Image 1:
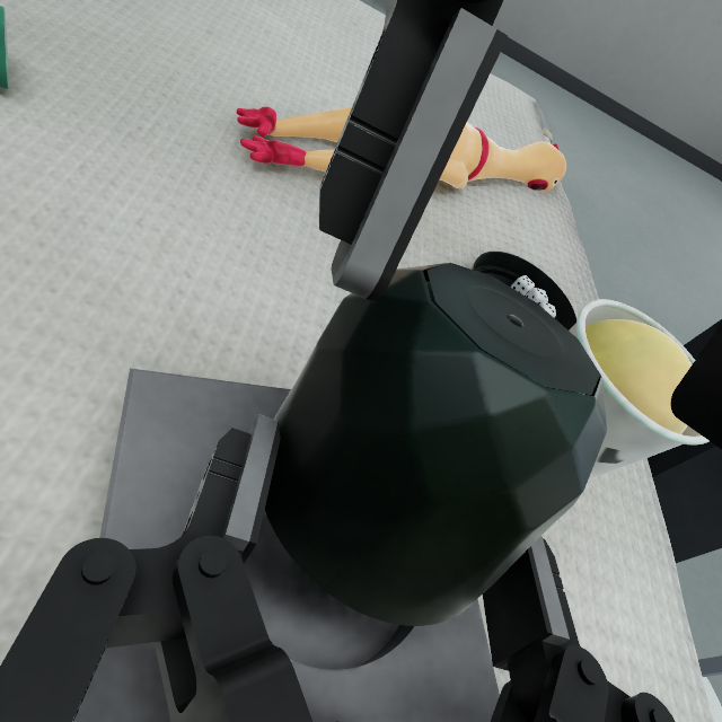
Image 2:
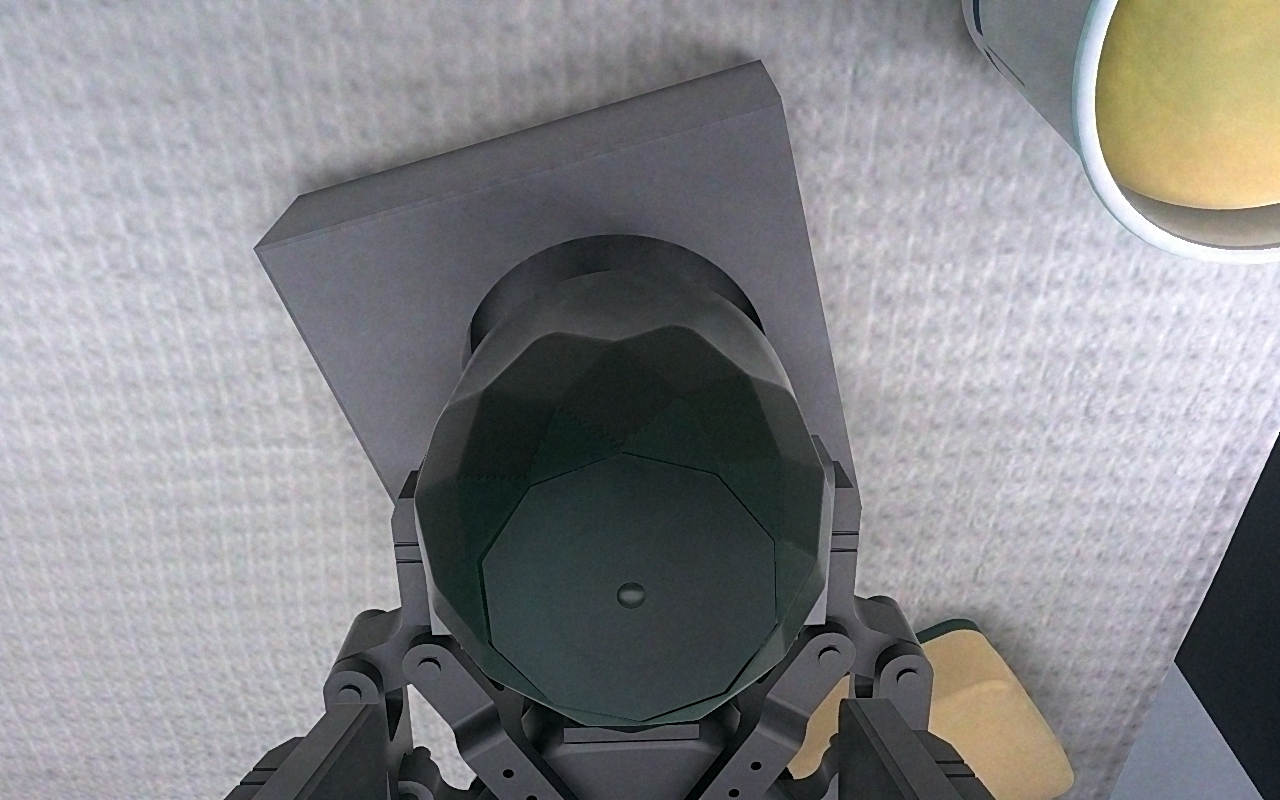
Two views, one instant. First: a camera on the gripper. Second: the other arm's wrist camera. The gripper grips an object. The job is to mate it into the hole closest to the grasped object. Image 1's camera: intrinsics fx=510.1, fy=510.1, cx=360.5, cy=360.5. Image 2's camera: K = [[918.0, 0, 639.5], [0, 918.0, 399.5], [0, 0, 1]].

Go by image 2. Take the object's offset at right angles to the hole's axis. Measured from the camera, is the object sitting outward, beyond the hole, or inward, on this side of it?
Inward

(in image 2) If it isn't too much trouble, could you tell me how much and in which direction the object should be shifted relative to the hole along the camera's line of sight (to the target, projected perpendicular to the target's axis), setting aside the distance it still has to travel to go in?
3.2 mm away from the camera

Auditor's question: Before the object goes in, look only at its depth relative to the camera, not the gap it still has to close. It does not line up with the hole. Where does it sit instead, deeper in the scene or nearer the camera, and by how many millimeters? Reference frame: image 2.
Nearer the camera, 3.2 mm

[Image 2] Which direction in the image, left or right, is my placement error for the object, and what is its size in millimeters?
Right, 2.1 mm

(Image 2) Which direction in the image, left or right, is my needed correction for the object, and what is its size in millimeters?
Left, 2.1 mm

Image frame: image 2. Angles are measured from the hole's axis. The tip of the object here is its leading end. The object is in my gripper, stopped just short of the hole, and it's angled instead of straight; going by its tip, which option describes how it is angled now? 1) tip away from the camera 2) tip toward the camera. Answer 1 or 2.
1
